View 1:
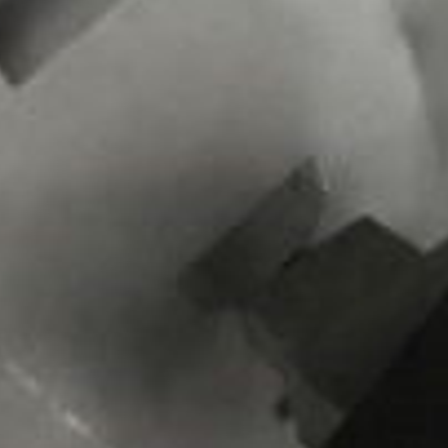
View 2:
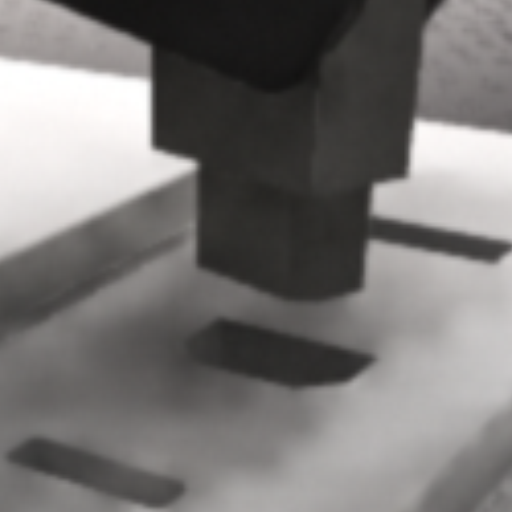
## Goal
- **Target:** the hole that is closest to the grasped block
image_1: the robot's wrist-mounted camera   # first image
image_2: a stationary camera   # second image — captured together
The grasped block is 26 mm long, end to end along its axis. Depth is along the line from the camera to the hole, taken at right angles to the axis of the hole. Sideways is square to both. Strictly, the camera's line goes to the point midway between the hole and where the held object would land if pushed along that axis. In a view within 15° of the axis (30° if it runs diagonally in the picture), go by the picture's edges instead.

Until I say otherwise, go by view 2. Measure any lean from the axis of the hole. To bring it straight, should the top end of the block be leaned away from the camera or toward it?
Lean it 4 degrees toward the camera.
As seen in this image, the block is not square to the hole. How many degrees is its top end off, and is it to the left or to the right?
3 degrees, to the right
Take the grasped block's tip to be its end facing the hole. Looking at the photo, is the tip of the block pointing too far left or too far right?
It's pointing too far left.
